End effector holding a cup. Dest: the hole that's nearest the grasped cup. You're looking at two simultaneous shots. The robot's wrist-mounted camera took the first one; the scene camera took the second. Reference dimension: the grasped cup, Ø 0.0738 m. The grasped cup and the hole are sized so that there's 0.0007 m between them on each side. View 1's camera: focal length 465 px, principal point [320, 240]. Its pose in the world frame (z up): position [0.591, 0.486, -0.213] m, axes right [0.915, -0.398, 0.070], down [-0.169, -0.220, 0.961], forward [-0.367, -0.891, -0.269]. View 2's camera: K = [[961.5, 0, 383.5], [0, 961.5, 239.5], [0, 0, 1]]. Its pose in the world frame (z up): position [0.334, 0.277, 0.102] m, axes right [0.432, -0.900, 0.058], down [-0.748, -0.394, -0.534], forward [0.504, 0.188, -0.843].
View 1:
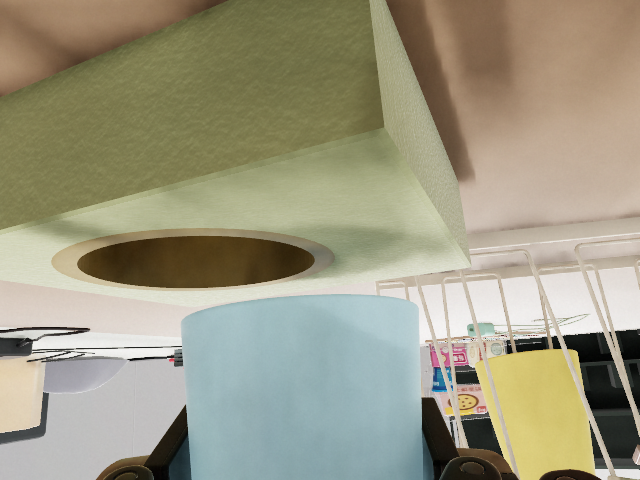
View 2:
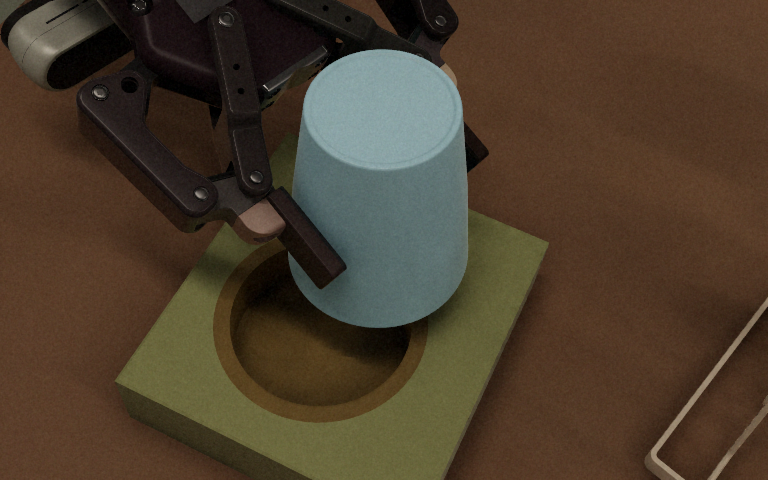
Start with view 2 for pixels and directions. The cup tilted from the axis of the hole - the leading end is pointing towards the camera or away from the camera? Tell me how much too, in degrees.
Towards, 1.8°
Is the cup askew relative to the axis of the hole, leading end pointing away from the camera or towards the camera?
Towards
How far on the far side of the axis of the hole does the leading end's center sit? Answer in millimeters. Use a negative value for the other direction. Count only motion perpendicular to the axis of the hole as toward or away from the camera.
+23.7
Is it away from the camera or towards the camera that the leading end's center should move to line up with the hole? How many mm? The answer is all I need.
Towards, 23.7 mm
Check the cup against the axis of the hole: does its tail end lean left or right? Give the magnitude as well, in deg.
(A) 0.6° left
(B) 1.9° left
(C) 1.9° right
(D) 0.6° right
B
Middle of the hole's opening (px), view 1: [202, 267]
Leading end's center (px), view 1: [300, 317]
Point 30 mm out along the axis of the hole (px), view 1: [202, 360]
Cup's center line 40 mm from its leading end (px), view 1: [308, 455]
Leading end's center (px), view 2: [378, 249]
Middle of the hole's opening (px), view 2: [321, 320]
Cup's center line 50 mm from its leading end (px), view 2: [381, 172]
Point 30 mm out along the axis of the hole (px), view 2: [321, 283]
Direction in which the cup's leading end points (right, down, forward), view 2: [-0.03, 0.56, 0.83]
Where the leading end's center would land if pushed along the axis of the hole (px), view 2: [375, 272]
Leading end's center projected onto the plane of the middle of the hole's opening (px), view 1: [297, 259]
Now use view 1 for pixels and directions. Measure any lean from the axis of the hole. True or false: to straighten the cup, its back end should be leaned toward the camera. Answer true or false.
false
